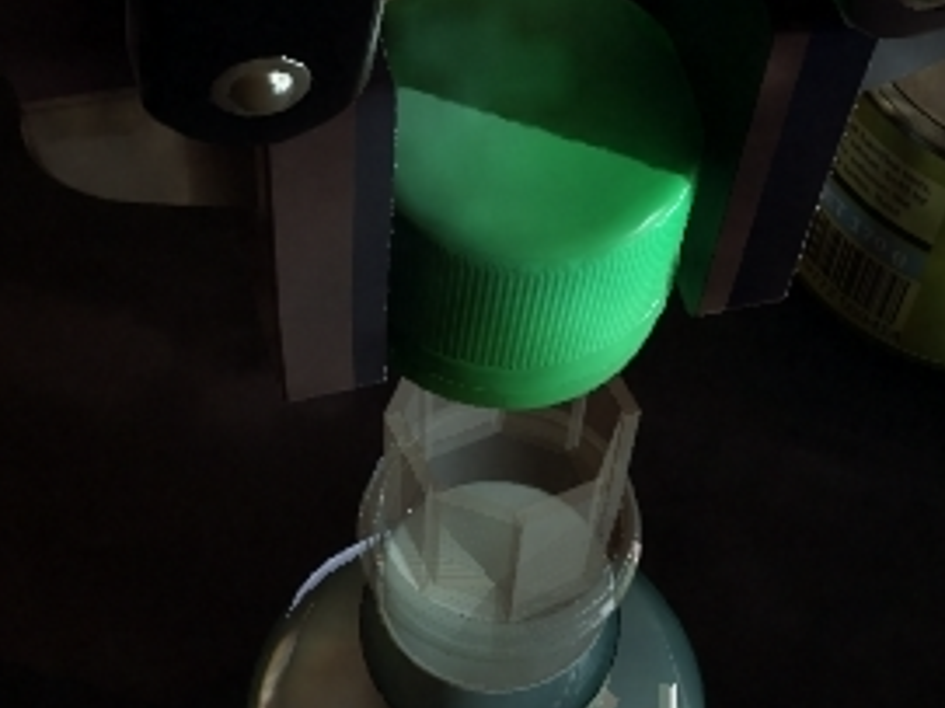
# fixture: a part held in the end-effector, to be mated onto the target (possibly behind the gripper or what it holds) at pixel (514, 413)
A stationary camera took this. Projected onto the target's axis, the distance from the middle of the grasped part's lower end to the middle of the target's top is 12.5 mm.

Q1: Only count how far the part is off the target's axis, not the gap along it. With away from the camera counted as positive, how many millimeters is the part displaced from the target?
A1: 6 mm

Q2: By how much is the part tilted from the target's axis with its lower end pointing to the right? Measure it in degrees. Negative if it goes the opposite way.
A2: -1.3
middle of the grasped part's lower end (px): [503, 266]
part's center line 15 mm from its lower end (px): [517, 162]
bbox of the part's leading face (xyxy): [339, 130, 662, 410]
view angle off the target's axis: 30.1°
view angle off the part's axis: 29.5°
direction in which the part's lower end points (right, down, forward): [-0.22, 0.41, 0.88]
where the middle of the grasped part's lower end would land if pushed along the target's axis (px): [496, 351]
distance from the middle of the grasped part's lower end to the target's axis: 6 mm
